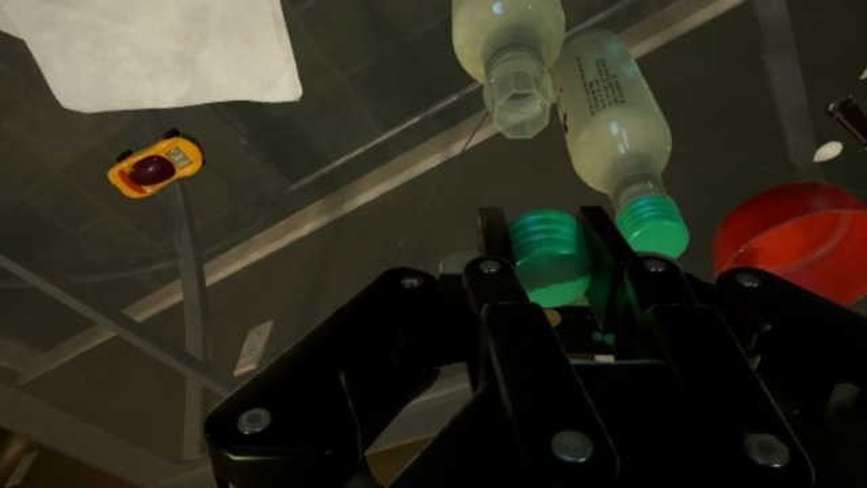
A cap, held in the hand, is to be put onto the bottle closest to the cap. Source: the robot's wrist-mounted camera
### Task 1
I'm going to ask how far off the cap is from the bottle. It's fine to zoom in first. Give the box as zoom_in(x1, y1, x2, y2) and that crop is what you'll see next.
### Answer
zoom_in(330, 20, 640, 330)
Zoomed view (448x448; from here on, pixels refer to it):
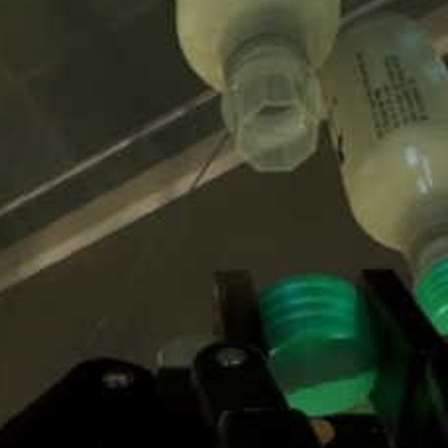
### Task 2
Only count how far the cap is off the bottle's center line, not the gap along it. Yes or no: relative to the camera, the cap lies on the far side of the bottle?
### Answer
Yes
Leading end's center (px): [304, 317]
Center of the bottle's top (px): [277, 137]
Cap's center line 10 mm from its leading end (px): [310, 352]
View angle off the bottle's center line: 31°
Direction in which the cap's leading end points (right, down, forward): [0.02, -0.71, 0.71]
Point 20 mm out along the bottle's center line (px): [285, 185]
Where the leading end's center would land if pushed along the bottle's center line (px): [285, 198]
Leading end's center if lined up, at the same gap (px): [296, 252]
